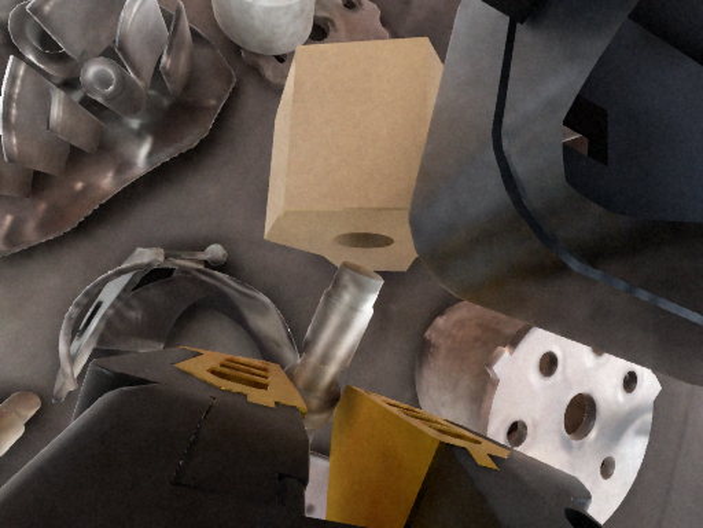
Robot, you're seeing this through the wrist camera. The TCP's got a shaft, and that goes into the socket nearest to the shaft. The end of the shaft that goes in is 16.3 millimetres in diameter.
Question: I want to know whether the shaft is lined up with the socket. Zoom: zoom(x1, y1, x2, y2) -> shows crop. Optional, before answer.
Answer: zoom(230, 150, 510, 430)
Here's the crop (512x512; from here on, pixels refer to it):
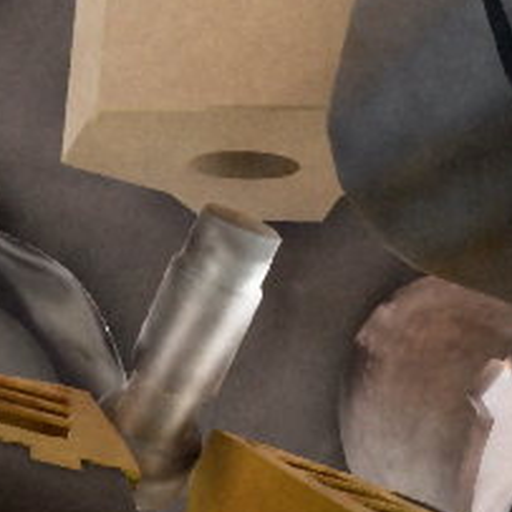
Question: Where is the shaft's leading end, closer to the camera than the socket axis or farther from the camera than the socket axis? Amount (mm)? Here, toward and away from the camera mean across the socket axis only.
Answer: Closer, 2 mm
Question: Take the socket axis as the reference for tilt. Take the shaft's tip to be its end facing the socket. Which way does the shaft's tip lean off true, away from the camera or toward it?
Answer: Toward
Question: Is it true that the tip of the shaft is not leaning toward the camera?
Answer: No
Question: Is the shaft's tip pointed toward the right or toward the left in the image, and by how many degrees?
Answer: Toward the right, 22°
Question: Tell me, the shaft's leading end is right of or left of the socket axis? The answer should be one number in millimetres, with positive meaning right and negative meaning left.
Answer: 0
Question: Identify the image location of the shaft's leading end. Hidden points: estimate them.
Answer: [242, 219]
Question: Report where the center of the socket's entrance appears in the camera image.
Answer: [243, 166]
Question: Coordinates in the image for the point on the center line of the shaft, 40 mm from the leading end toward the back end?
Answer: [150, 426]
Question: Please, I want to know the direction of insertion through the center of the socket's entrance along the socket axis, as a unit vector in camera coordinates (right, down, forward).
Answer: [0.04, -0.98, 0.17]
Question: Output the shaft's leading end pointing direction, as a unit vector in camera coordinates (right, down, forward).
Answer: [0.40, -0.90, -0.16]
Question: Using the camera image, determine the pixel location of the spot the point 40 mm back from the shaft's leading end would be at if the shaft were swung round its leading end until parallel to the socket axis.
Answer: [233, 481]
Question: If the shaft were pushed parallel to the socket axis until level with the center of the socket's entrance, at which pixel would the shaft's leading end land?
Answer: [245, 163]
